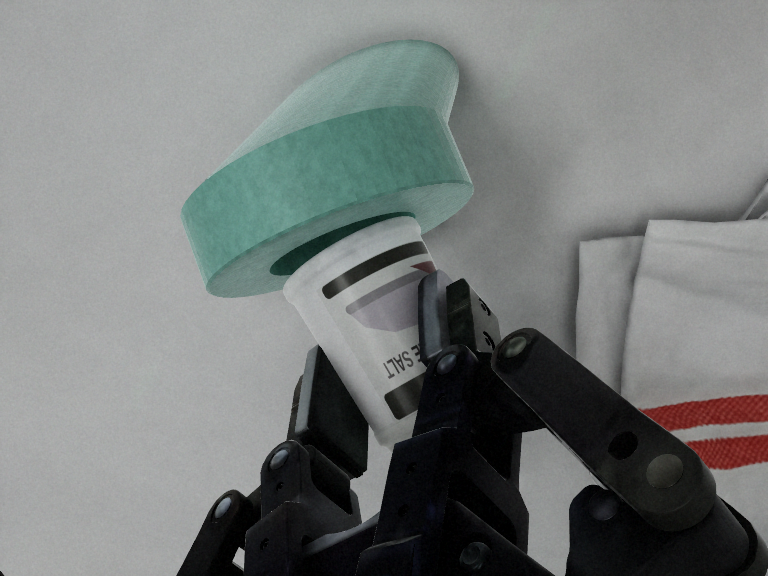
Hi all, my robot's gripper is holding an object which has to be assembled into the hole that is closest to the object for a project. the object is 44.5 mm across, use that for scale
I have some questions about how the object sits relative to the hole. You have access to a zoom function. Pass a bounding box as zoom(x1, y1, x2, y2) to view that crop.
zoom(150, 160, 460, 470)
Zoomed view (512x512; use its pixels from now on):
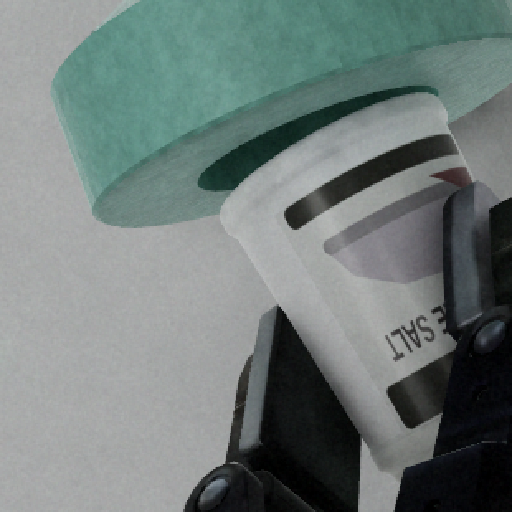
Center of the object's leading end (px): (328, 155)
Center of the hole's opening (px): (319, 140)
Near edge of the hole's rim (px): (308, 113)
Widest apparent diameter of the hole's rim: 258 px
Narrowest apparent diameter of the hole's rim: 53 px
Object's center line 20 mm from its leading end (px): (382, 254)
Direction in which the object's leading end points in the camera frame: [-0.48, -0.87, 0.14]
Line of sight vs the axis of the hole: 78°
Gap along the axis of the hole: 2 mm
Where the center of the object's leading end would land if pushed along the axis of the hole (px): (323, 143)
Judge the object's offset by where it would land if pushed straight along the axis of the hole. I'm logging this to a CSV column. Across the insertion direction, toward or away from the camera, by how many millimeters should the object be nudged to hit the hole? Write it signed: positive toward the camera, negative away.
3
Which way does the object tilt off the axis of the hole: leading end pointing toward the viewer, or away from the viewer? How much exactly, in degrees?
Away, 1°
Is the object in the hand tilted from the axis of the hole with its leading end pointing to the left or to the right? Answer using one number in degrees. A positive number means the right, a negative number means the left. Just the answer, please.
-7
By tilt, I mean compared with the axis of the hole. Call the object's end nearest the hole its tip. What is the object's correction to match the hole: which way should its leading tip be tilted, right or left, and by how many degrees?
Right, 7 degrees
